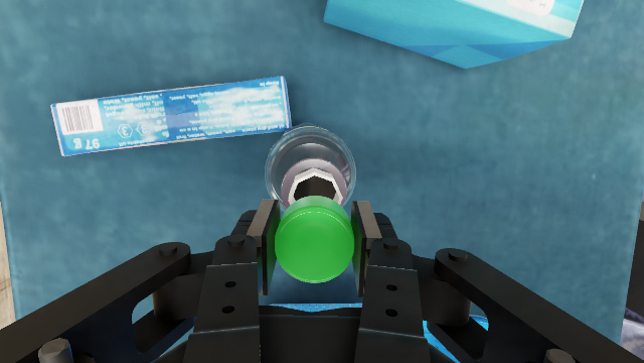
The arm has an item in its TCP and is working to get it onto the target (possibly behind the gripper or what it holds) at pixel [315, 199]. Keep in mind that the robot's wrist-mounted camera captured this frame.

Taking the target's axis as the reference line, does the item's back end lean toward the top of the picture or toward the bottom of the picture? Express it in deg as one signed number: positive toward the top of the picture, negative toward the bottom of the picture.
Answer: -0.8

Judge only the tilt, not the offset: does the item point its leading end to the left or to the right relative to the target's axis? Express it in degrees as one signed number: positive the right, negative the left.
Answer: 3.6

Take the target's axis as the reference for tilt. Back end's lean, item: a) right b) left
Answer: b

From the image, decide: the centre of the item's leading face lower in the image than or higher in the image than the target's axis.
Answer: Lower

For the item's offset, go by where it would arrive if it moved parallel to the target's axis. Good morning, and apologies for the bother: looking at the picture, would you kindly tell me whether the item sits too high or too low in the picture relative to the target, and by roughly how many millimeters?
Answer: Too low, by 10.0 mm
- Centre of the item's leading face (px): (315, 230)
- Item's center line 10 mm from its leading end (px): (314, 238)
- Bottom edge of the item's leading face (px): (315, 265)
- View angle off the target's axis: 12.3°
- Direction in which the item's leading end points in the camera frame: [0.01, -0.18, 0.98]

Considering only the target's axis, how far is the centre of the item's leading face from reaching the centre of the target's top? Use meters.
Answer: Hard to tell from nearly end-on: about 0.0060 to 0.0250 m. A side view would settle it.
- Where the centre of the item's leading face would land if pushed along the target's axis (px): (313, 220)
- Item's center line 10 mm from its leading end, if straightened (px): (316, 238)
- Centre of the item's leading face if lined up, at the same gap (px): (317, 207)
